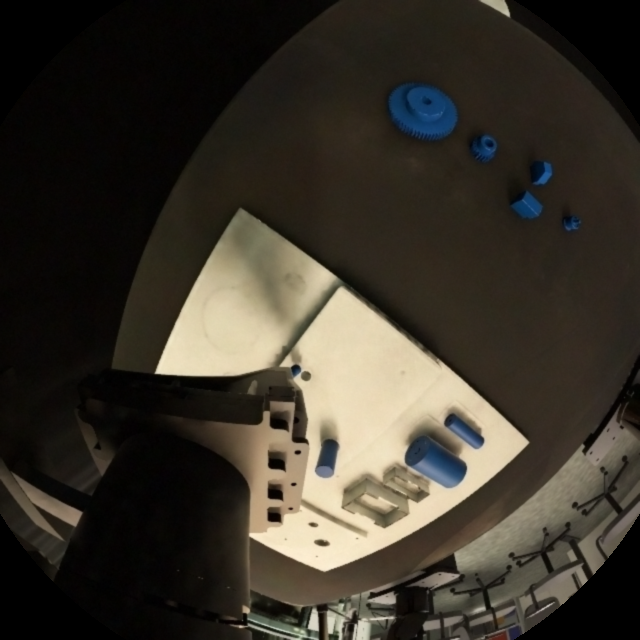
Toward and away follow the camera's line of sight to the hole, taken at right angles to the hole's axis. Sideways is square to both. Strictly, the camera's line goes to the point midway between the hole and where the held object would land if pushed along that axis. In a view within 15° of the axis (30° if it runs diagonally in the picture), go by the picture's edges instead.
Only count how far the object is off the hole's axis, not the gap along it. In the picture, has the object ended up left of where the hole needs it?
Yes

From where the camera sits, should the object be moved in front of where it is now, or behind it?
behind
